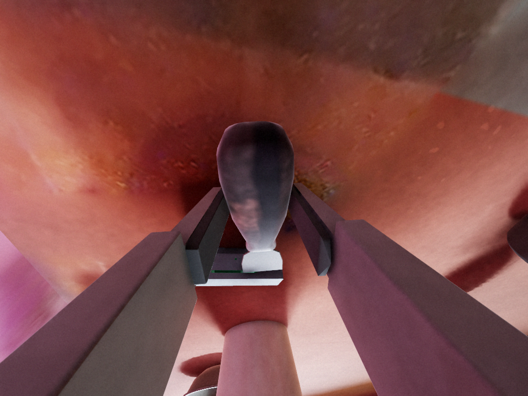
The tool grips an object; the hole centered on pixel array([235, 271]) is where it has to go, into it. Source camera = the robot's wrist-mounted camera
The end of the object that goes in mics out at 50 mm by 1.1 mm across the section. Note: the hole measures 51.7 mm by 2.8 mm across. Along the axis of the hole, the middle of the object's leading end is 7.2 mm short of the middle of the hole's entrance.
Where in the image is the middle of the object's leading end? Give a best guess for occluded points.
[262, 270]
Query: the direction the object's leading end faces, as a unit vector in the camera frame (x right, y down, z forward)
[0.01, 0.59, 0.81]
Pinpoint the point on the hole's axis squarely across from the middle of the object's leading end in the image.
[235, 269]
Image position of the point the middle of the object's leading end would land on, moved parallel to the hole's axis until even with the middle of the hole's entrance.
[261, 272]
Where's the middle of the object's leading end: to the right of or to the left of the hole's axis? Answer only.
Right
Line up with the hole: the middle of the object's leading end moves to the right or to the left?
Left
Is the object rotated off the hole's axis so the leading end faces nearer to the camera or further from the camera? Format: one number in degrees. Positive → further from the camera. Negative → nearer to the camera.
+9
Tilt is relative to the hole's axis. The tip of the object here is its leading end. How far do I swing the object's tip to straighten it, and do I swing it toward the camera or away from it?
9°, toward the camera
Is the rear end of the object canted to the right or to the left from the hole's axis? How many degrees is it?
Left, 9 deg
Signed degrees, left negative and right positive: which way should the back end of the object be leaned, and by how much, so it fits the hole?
+9°
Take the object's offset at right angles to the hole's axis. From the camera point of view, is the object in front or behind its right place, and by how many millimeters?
Behind, 11 mm
